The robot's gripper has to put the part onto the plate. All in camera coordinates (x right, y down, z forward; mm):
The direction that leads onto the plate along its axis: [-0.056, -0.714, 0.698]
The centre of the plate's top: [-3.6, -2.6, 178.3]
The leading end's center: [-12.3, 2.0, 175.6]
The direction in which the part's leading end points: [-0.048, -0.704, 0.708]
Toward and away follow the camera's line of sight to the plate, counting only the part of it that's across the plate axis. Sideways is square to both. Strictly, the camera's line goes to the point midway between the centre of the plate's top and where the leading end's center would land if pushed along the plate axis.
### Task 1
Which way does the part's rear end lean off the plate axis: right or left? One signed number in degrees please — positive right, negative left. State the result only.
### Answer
-0.5

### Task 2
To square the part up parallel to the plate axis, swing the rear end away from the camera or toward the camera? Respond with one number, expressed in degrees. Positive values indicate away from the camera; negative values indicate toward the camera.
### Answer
0.8

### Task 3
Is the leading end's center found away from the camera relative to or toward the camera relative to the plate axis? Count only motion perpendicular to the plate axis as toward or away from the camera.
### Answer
away

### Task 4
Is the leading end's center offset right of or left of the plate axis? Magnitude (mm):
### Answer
left, 9 mm
